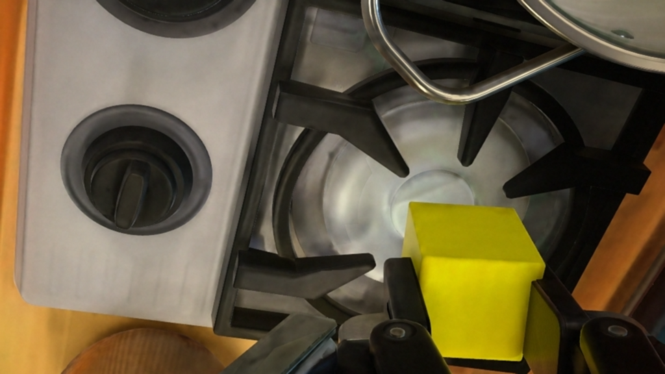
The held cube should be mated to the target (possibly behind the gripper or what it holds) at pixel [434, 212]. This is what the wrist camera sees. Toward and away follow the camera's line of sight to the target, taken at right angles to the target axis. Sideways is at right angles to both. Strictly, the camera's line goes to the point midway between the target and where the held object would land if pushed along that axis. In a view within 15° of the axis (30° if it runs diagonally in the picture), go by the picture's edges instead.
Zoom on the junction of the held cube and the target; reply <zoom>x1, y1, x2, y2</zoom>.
<zoom>200, 0, 540, 340</zoom>
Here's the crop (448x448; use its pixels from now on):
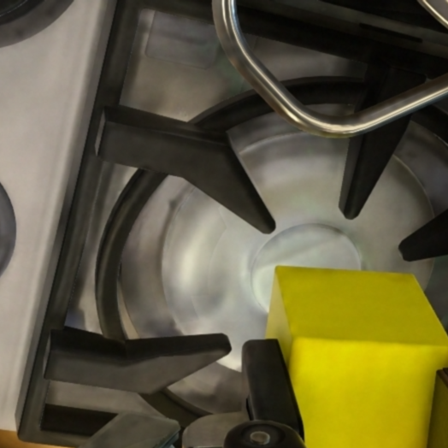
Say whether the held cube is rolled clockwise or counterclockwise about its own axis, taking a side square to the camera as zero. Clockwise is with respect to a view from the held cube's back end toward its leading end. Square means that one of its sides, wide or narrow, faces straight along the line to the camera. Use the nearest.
Clockwise
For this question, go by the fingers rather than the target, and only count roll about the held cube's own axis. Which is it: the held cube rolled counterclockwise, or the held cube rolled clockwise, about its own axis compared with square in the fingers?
Clockwise
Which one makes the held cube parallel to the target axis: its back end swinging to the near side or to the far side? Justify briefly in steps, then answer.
Leading end at [333, 328]
20 mm back along its center line: [351, 382]
If it were straight, that would be at [363, 386]
The difference has a component of 8.0 px to the near side
At about 3.92 px/mm, that's 8.0 / 3.92 = 2.0 mm
Its back end leans asin(2.0 / 20) = 6° that way, so its leading end points to the far side
So: Far side
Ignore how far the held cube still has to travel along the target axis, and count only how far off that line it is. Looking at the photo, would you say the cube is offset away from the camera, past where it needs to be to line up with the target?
No
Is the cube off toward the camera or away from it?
toward
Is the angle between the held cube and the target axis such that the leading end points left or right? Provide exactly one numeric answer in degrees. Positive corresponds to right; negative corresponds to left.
4
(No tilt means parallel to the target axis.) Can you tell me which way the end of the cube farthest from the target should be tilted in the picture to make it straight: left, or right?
Right
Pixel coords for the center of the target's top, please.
[308, 279]
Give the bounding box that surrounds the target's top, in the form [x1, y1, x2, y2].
[256, 232, 360, 324]
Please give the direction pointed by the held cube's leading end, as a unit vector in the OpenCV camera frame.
[0.00, -0.43, 0.90]
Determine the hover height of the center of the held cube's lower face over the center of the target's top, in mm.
47.4 mm
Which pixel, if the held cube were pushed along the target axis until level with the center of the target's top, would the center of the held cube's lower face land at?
[282, 227]
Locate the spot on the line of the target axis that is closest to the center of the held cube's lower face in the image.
[362, 387]
